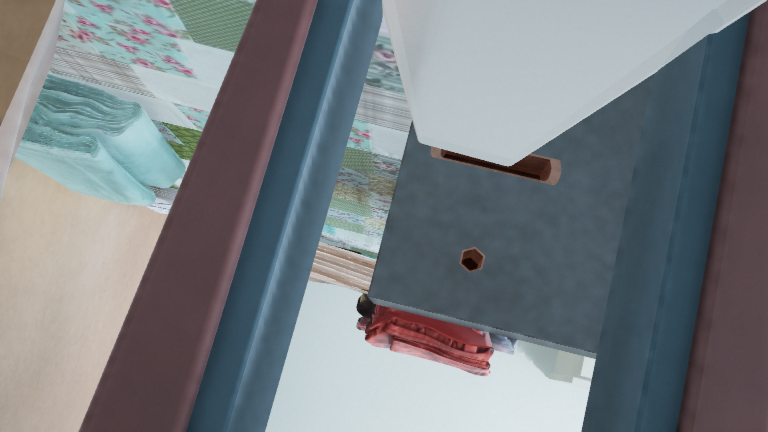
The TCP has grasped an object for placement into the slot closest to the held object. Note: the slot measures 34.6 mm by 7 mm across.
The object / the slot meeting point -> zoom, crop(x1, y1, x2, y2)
crop(340, 0, 640, 300)
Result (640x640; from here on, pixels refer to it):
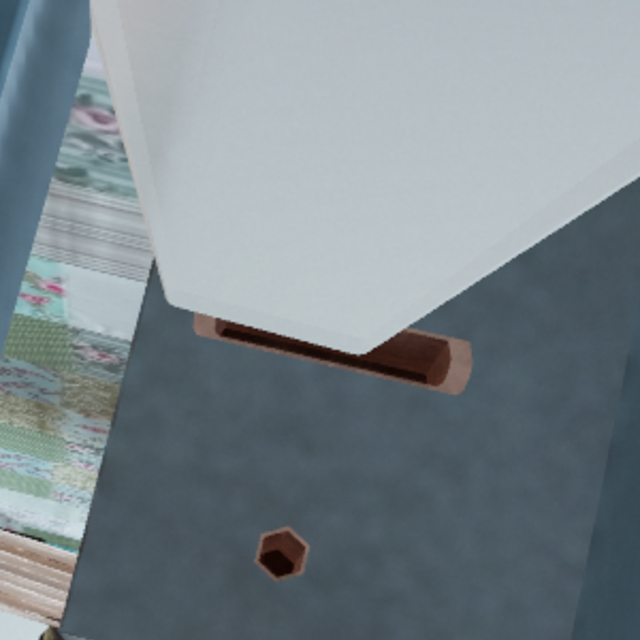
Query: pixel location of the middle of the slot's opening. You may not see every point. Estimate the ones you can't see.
(332, 338)
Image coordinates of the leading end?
(266, 322)
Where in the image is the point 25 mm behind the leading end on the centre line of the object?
(273, 306)
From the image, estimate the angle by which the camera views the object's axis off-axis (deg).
5
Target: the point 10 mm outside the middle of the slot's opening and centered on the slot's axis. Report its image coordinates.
(339, 321)
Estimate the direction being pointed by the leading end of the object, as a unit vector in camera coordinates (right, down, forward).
[0.06, 0.00, 1.00]
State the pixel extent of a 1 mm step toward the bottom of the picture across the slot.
6.7
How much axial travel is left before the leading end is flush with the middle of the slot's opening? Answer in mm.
Hard to tell when looking along the axis: probably 0 to 23 mm. A look from the side would help.
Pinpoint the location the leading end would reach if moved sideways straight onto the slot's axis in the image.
(334, 333)
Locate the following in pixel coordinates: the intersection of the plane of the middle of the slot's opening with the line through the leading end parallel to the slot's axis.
(265, 328)
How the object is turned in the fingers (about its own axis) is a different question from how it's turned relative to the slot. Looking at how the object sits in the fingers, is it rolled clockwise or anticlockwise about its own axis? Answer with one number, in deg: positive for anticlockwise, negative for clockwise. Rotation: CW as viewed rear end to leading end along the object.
-1
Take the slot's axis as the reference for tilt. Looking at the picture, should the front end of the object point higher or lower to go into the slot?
lower
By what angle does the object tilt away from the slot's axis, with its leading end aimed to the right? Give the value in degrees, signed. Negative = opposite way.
1
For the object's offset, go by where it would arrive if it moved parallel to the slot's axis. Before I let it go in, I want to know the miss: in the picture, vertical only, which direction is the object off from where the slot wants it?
Up
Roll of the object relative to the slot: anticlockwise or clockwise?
Clockwise
